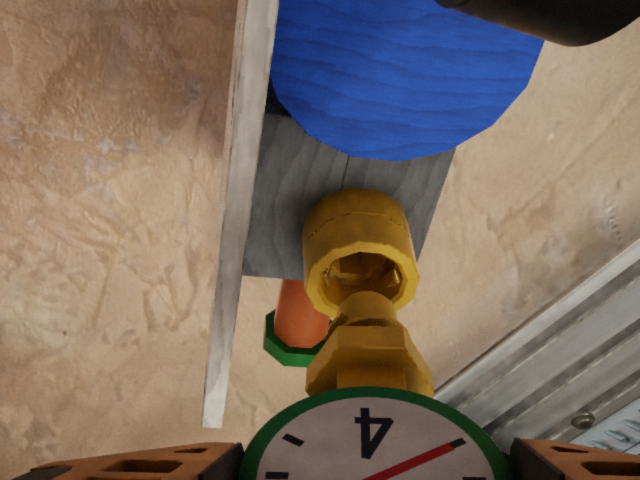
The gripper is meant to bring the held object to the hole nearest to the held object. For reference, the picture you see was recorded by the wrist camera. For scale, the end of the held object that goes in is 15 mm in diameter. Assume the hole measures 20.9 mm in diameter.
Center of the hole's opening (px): [362, 285]
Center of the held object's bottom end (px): [366, 312]
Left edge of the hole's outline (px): [320, 290]
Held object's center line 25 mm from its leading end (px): [369, 379]
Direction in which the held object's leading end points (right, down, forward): [0.03, -0.50, 0.87]
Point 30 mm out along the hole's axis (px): [374, 377]
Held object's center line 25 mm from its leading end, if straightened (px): [377, 395]
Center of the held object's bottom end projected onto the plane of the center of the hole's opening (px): [362, 280]
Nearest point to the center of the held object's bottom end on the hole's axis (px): [366, 317]

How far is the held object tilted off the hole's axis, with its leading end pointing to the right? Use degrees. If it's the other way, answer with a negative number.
3

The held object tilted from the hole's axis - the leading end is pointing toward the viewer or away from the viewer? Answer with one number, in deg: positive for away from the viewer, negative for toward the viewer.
12

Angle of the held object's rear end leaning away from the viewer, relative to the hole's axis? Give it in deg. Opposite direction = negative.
-12

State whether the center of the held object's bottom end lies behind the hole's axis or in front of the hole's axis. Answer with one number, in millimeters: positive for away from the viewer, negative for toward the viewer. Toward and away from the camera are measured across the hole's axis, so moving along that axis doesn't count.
-2

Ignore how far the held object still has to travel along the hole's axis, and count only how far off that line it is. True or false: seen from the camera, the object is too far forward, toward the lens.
True
